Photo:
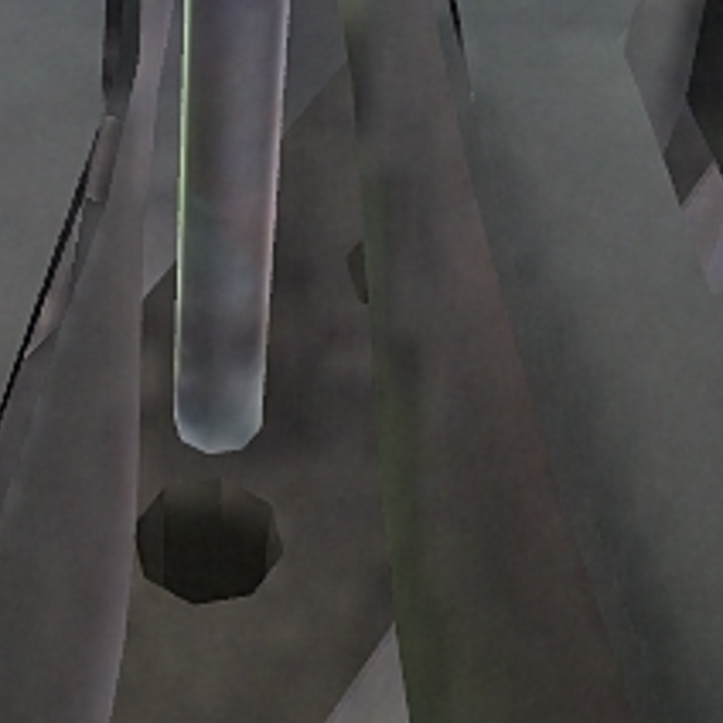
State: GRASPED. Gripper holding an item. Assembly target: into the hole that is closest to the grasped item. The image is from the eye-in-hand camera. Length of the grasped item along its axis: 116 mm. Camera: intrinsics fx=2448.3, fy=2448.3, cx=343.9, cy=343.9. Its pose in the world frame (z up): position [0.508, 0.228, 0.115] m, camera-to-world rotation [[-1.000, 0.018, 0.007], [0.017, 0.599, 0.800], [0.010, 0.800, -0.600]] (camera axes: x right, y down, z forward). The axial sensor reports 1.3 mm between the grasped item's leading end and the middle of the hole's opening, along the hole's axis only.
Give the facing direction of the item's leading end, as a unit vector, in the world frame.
[0.09, 0.99, 0.12]
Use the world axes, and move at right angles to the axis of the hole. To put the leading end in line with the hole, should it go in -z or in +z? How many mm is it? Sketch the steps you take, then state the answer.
Move right ≈ -0.2 mm, along [-1.00, 0.09, 0.02]
Move away from the camera ≈ -6.8 mm, along [-0.02, 0.00, -1.00]
z: -0.2 × 0.02 + -6.8 × -1.0 = 6.8 mm
Answer: +z, 6.8 mm
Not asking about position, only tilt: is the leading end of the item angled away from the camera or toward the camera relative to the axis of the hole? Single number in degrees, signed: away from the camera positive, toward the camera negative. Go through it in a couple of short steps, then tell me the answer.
If it were straight, the item would be seen about 35° from end-on
It's seen about 42° from end-on
Its tail end leans 42 - 35 = 7° away from the camera, so its leading end points toward the camera
Answer: -7
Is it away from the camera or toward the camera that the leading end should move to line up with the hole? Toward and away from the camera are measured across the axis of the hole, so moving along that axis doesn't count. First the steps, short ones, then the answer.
Leading end at (217, 421), hole at (207, 540)
Gap along the axis ≈ 1.3 mm
Pushed straight in, it lands at (216, 434)
Its miss has a component of 105.6 px away from the camera
Scale that way ≈ 15.49 px/mm
Offset = 105.6 / 15.49 = 6.8 mm
Answer: Toward
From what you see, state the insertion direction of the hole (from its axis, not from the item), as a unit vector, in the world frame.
[0.09, 1.00, 0.00]
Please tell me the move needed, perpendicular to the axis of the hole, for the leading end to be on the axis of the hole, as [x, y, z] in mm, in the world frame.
[0.3, 0.0, 6.8]
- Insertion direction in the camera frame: [-0.07, 0.60, 0.80]
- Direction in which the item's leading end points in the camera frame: [-0.07, 0.69, 0.72]
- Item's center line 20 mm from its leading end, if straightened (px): (229, 181)
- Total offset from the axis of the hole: 6.8 mm
